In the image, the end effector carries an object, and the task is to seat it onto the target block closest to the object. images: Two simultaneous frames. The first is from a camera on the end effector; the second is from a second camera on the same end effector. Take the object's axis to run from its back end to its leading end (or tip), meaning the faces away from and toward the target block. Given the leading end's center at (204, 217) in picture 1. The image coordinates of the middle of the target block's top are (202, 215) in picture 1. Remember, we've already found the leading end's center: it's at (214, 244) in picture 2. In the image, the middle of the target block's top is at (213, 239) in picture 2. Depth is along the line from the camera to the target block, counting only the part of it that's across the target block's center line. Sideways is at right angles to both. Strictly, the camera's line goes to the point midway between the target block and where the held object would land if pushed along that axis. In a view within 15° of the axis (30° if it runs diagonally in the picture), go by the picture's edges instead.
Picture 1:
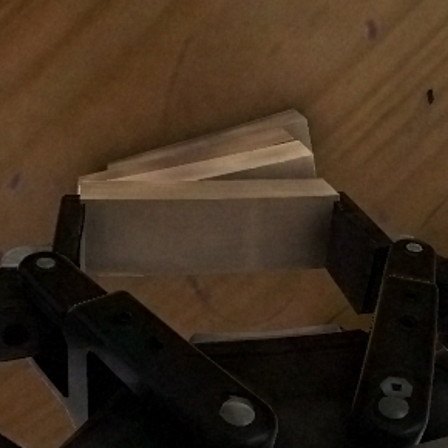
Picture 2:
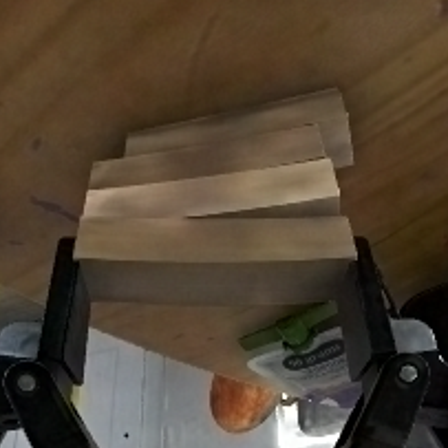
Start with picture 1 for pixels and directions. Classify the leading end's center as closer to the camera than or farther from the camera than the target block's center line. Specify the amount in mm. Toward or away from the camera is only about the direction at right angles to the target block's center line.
0 mm
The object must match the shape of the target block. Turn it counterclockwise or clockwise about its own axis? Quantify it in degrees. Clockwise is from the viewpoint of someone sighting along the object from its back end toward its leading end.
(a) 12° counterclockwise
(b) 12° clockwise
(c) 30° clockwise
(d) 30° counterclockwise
a
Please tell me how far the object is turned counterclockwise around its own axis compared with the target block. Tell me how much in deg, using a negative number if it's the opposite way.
-12
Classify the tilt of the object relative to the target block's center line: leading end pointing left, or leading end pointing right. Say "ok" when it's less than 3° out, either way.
ok
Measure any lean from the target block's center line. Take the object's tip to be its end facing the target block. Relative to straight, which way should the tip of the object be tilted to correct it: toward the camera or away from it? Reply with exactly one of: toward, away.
toward
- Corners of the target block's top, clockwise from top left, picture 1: (74, 202), (314, 152), (319, 223), (92, 271)
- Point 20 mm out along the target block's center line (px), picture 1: (214, 245)
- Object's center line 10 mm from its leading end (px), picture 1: (209, 231)
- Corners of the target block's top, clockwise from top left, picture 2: (78, 226), (340, 193), (341, 242), (106, 270)
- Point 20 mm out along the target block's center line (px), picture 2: (215, 297)
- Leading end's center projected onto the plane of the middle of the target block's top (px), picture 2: (213, 238)
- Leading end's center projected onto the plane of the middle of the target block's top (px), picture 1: (203, 214)
